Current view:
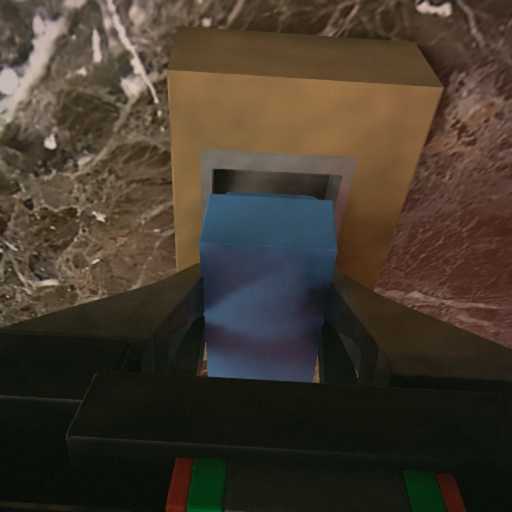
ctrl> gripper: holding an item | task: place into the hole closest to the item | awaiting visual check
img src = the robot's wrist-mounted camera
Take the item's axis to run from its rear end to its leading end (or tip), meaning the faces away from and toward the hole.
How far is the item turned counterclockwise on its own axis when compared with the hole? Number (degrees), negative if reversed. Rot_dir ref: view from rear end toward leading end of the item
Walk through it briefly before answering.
Across its leading end, its midline runs from (222, 268) to (310, 273)
Matched to the hole, that would run from (222, 267) to (310, 275)
So it's rolled about 3° counterclockwise
=> 3
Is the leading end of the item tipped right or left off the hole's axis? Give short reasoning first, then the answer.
Leading end at (266, 271)
20 mm back along its center line: (263, 323)
If it were straight, that would be at (268, 323)
The difference has a component of 5.3 px left
At about 3.66 px/mm, that's 5.3 / 3.66 = 1.4 mm
Its rear end leans asin(1.4 / 20) = 4° that way, so its leading end points right
=> Right
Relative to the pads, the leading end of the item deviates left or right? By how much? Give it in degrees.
0 deg
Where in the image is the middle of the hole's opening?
(266, 262)
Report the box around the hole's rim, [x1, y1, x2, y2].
[209, 168, 342, 331]
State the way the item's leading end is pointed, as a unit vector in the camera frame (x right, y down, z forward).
[0.05, -0.69, 0.72]
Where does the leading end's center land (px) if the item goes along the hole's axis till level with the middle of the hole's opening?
(266, 262)
